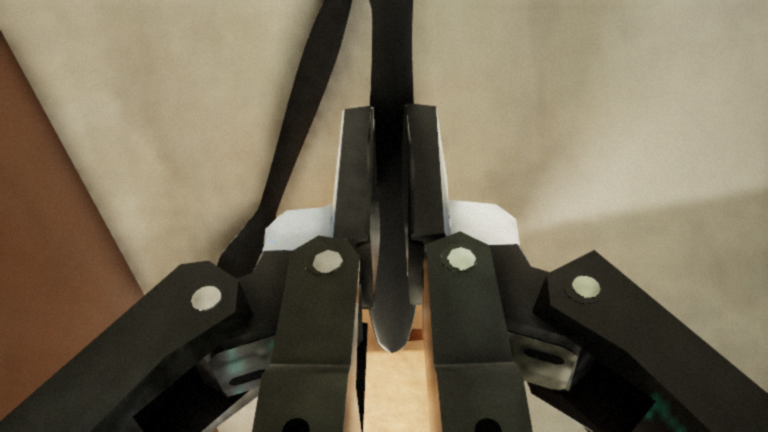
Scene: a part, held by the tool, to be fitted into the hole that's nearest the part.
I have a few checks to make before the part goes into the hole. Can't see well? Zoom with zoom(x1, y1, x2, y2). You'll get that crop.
zoom(320, 220, 520, 420)
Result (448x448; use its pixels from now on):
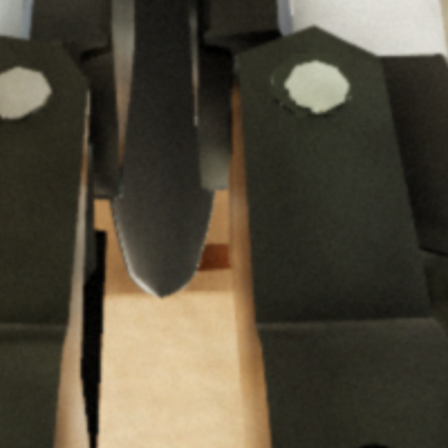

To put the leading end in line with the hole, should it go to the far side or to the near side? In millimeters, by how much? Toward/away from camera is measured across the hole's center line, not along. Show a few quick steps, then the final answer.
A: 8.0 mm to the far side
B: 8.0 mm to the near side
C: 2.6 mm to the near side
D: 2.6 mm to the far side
Leading end at [161, 290], hole at [195, 257]
Gap along the axis ≈ 2.2 mm
Pushed straight in, it lands at [162, 303]
Its miss has a component of 45.5 px to the near side
Scale that way ≈ 5.67 px/mm
Offset = 45.5 / 5.67 = 8.0 mm
Answer: A

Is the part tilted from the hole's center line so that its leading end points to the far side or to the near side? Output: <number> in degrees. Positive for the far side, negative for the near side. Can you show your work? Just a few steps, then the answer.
If it were straight, the part would be seen about 45° from end-on
It's seen about 45° from end-on
Its rear end leans 45 - 45 = 0°
Answer: 0

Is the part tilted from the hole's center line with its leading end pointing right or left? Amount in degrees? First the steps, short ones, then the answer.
Leading end at [161, 290]
30 mm back along its center line: [159, 95]
If it were straight, that would be at [154, 95]
The difference has a component of 5.3 px right
At about 8.98 px/mm, that's 5.3 / 8.98 = 0.6 mm
Its rear end leans asin(0.6 / 30) = 1° that way, so its leading end points left
Answer: left, 1°

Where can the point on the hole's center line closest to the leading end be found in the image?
[195, 244]
